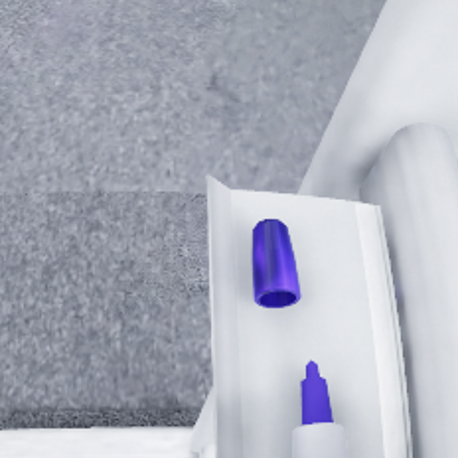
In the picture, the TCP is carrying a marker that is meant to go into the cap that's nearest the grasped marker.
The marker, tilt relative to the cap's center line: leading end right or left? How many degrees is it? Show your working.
Leading end at [311, 359]
20 mm back along its center line: [317, 421]
If it were straight, that would be at [317, 421]
The difference has a component of 0.2 px right
At about 3.28 px/mm, that's 0.2 / 3.28 = 0.1 mm
Its tail end leans asin(0.1 / 20) = 0° that way
So: 0°
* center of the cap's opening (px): [277, 299]
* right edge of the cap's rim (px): [296, 297]
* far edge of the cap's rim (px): [279, 306]
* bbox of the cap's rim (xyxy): [259, 290, 296, 306]
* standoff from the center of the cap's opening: 20.5 mm
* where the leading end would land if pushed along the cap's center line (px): [304, 300]
